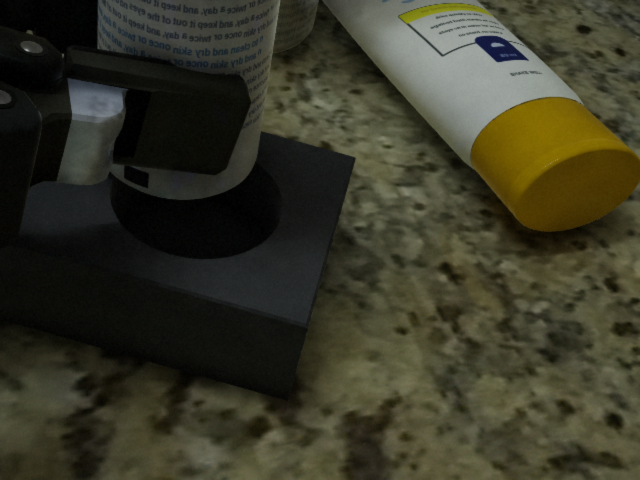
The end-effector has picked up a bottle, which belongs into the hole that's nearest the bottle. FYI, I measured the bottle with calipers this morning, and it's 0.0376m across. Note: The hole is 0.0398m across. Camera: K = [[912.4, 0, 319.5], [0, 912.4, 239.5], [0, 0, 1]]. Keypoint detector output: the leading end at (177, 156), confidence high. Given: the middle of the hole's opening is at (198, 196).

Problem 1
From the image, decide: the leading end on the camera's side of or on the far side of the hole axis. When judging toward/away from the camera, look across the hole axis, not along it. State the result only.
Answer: Far side
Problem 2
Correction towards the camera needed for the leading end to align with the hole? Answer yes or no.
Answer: Yes
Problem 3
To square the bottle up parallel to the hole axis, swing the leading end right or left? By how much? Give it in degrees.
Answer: Left, 1.0 deg
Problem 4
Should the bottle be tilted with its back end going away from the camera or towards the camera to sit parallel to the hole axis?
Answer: Towards
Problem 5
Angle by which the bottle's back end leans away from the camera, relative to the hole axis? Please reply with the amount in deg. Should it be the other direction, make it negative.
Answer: 3.0
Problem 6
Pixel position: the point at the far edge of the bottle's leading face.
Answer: (183, 114)
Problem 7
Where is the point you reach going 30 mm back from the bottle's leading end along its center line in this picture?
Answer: (186, 47)
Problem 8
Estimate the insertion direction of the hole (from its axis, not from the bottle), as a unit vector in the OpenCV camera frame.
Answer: [-0.18, 0.70, 0.69]
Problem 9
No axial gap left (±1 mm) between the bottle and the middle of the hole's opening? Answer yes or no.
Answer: Yes
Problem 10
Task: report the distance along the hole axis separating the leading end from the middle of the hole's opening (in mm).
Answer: 0.9 mm
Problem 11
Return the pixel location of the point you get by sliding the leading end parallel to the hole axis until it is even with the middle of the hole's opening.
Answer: (177, 159)
